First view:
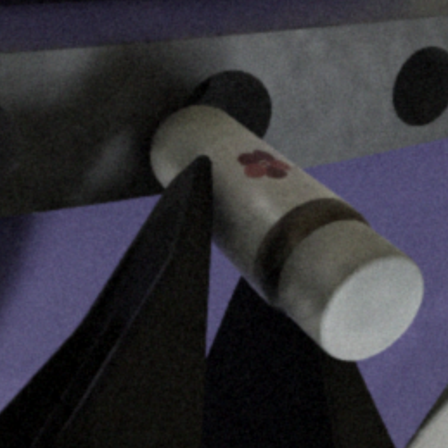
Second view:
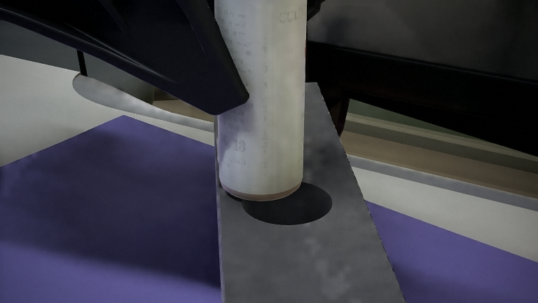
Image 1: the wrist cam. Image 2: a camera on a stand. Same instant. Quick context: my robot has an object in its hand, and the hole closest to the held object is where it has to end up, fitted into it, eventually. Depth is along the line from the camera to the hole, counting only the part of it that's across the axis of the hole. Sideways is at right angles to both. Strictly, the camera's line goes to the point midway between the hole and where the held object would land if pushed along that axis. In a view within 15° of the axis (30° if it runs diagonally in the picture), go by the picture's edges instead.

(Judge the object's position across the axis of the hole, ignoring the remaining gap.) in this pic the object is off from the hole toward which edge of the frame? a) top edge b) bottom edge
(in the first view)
b

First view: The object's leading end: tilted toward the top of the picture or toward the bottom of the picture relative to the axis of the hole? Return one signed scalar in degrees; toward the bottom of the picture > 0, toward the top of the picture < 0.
0

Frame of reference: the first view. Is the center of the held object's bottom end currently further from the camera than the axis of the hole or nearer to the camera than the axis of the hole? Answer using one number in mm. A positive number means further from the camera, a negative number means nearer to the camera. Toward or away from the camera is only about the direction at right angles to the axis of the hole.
-2

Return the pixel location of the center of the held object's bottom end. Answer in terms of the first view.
(192, 147)

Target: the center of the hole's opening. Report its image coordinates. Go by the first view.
(227, 117)

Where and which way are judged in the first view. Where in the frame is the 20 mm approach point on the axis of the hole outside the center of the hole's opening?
(264, 145)

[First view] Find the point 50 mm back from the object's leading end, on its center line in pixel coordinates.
(291, 238)

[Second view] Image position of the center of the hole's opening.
(287, 201)

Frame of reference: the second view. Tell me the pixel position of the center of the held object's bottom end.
(261, 183)

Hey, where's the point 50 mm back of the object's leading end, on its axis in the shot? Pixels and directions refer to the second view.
(260, 13)

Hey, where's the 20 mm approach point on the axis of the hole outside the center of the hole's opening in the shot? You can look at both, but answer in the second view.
(287, 135)

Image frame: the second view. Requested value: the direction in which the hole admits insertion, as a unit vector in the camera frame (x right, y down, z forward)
[0.00, 0.90, 0.43]

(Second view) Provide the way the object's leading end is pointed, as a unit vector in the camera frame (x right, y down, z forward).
[0.00, 0.90, 0.43]

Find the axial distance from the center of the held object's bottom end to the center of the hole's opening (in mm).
1 mm

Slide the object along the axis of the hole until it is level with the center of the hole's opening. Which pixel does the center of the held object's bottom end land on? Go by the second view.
(261, 185)

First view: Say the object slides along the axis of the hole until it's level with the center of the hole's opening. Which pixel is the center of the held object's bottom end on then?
(191, 146)

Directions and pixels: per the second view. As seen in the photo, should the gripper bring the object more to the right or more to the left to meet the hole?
It should bring it more to the right.

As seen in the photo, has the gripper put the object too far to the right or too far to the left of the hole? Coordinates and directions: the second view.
It has put it too far to the left.
